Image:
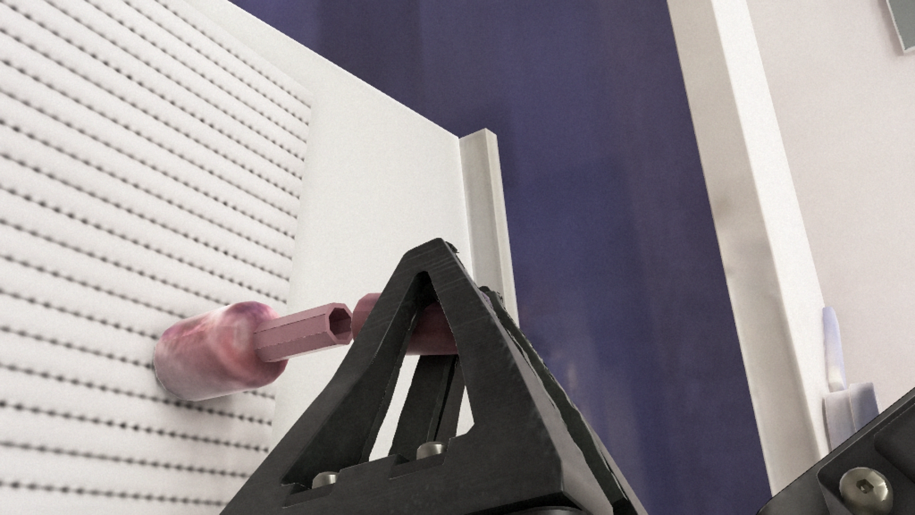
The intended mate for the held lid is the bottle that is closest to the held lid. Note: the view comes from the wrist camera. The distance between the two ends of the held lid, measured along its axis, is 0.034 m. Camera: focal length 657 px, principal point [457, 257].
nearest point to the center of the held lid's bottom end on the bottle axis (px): [377, 314]
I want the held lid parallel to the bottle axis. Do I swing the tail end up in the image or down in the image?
up
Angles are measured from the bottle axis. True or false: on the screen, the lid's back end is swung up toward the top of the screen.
False
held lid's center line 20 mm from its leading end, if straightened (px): [431, 309]
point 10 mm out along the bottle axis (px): [368, 316]
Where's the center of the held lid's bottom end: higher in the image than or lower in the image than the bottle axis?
lower
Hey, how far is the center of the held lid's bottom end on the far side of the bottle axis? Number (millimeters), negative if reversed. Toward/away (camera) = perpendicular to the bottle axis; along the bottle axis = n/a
-4.0
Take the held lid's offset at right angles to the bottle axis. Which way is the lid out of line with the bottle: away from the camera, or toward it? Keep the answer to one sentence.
It is out of line toward the camera.
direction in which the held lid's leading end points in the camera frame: [-0.84, 0.07, 0.54]
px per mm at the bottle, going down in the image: 3.6
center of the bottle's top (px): [340, 323]
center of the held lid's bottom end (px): [370, 324]
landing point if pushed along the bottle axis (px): [332, 333]
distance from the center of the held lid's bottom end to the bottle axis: 4.5 mm
